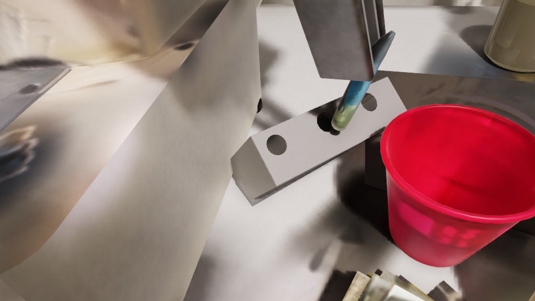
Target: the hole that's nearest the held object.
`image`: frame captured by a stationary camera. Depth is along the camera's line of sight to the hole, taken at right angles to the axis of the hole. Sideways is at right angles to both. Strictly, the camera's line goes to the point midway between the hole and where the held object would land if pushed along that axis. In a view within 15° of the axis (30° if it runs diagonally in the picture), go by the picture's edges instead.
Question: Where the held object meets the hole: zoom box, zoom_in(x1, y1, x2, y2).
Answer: zoom_in(300, 80, 400, 180)
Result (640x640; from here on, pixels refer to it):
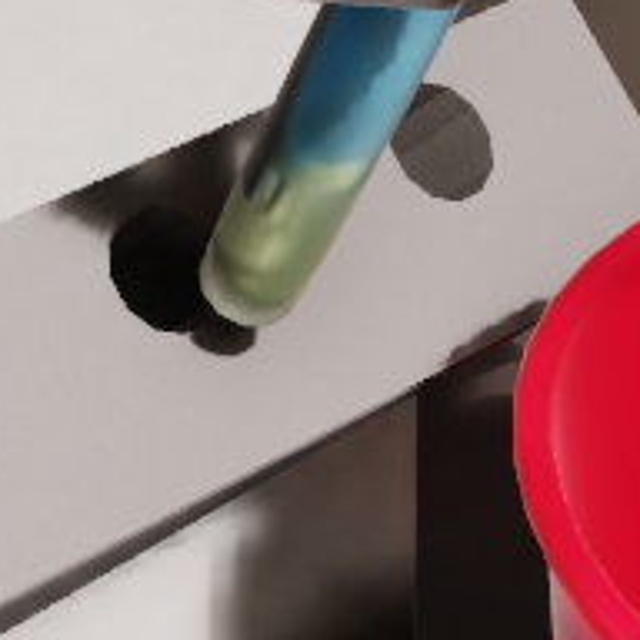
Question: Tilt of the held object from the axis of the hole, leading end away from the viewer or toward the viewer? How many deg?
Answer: away, 2°
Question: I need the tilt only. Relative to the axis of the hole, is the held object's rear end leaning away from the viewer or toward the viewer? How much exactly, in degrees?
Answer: toward, 2°
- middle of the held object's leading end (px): [247, 283]
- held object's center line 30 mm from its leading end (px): [353, 80]
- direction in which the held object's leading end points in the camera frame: [-0.11, 0.48, 0.87]
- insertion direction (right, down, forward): [-0.32, 0.27, 0.91]
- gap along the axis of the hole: 8.6 mm
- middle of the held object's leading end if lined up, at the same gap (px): [211, 236]
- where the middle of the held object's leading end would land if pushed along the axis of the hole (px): [202, 314]
